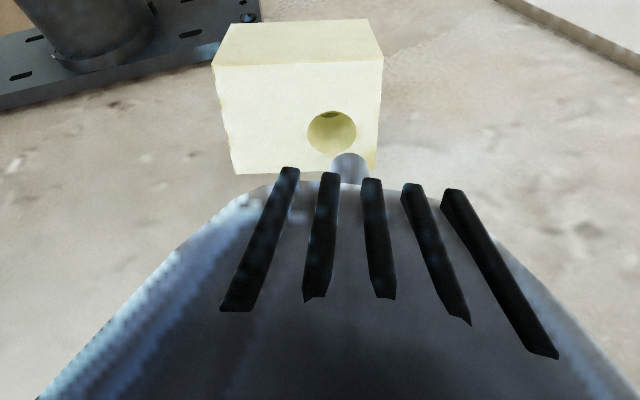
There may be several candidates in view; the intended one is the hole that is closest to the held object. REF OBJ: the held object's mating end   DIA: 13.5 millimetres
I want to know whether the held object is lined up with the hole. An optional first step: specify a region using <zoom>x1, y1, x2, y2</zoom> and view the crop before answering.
<zoom>240, 40, 490, 290</zoom>
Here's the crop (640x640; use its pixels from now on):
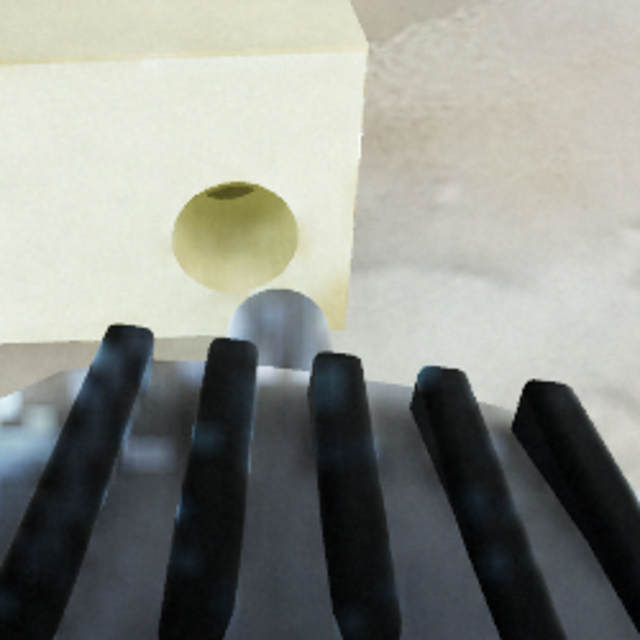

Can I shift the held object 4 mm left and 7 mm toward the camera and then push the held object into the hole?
No. Swing the held object's tail end 4° right and 14° away from the camera, pivoting on its leading end. Then make that move, and push it straight in.
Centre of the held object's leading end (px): (278, 333)
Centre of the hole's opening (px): (235, 239)
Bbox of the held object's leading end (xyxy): [228, 285, 329, 379]
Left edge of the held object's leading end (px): (228, 338)
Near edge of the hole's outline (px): (227, 182)
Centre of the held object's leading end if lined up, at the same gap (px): (240, 286)
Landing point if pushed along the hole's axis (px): (271, 284)
